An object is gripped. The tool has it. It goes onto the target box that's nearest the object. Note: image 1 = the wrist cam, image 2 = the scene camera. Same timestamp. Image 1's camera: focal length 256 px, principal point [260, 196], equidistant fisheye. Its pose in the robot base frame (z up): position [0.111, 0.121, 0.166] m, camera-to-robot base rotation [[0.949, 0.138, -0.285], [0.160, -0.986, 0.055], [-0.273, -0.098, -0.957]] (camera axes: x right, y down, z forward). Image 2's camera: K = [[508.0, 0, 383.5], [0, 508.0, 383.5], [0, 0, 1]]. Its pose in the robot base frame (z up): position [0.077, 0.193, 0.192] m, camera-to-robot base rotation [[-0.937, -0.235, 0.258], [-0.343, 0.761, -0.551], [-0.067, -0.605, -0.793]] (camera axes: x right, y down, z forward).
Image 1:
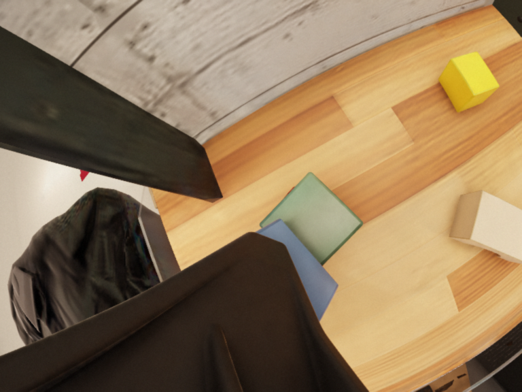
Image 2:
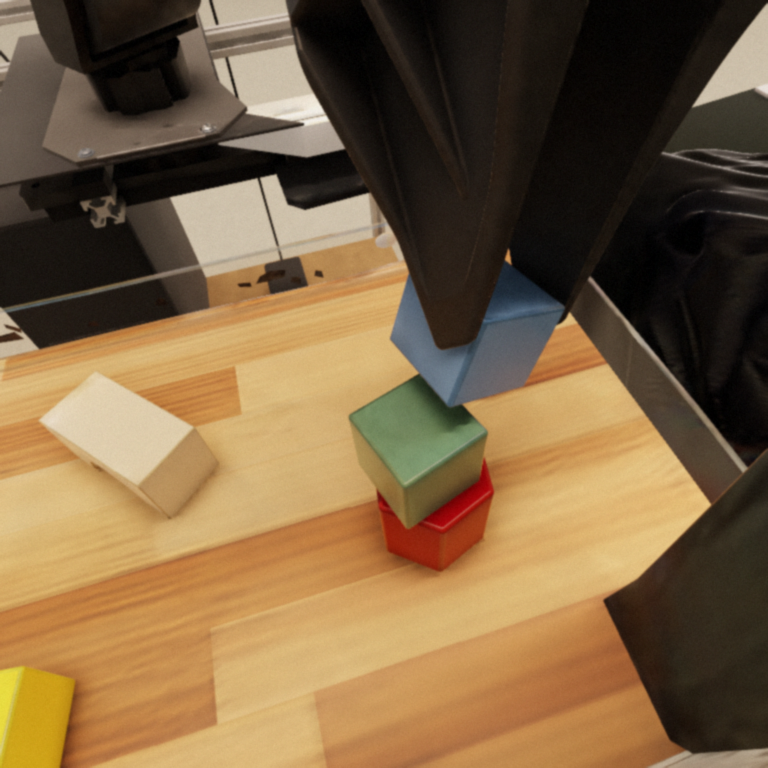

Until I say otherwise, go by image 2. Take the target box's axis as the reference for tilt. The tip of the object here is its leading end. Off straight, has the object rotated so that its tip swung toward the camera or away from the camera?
Toward the camera
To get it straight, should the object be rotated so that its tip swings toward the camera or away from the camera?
Away from the camera
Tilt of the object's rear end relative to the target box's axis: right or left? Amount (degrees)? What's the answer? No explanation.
Right, 15°
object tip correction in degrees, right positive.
15
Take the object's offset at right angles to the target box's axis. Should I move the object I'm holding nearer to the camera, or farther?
I should move it nearer.
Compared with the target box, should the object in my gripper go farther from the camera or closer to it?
It should go closer to the camera.
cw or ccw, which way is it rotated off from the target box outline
cw
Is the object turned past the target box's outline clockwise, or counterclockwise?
clockwise
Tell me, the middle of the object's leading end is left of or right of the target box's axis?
Right
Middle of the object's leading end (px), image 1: [283, 273]
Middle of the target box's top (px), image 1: [310, 224]
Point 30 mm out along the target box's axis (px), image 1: [300, 225]
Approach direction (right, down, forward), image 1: [0.27, 0.10, 0.96]
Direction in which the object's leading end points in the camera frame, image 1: [0.49, -0.17, 0.86]
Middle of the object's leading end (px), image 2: [455, 363]
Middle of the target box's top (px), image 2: [416, 422]
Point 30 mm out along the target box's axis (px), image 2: [414, 353]
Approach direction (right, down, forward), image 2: [0.07, 0.61, 0.79]
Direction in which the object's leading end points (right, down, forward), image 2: [-0.22, 0.74, 0.63]
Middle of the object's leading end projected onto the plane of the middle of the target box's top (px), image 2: [454, 377]
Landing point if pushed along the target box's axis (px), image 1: [286, 269]
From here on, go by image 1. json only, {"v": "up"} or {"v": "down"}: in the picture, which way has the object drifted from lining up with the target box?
{"v": "down"}
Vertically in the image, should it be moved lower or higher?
Higher
